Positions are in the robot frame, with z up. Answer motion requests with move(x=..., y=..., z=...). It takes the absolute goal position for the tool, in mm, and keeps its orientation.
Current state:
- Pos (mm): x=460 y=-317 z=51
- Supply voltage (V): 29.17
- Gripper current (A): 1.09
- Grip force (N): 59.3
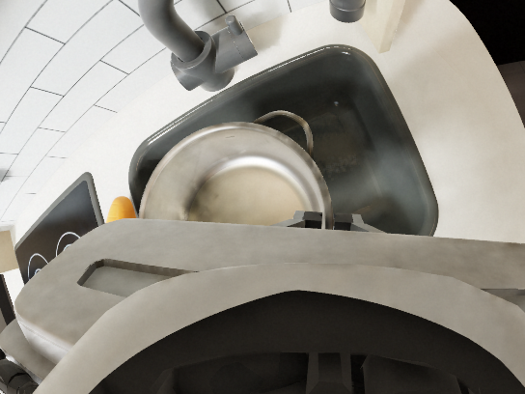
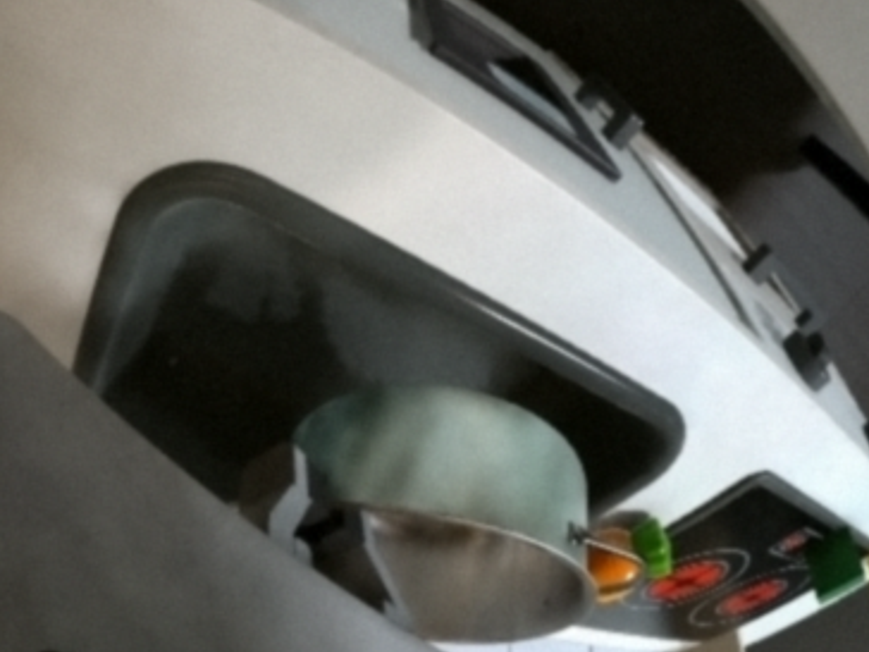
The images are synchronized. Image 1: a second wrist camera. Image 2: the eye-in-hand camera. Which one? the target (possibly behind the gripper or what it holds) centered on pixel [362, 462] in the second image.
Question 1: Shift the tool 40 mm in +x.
move(x=500, y=-317, z=51)
